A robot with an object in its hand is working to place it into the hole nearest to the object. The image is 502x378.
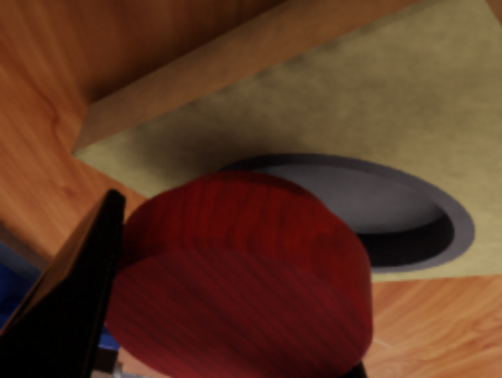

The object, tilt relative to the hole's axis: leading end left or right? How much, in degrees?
Left, 4 degrees
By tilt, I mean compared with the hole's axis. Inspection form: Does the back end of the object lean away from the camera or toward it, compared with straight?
The back end leans 20° toward the camera.
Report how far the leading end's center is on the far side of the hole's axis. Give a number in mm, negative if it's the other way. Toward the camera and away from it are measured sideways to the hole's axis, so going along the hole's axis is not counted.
-7.7
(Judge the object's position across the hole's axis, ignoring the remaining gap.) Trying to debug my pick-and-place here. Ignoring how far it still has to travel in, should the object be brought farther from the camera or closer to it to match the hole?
Farther
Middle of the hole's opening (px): [332, 224]
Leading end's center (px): [249, 237]
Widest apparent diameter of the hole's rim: 236 px
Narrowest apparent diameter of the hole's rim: 96 px
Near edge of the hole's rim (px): [353, 169]
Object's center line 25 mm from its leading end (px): [234, 322]
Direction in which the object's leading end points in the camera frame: [0.10, -0.71, 0.70]
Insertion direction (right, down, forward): [0.20, -0.89, 0.42]
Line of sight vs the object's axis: 49 degrees
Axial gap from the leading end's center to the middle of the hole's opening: 11.4 mm
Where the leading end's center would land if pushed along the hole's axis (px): [258, 197]
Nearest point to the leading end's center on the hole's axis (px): [326, 263]
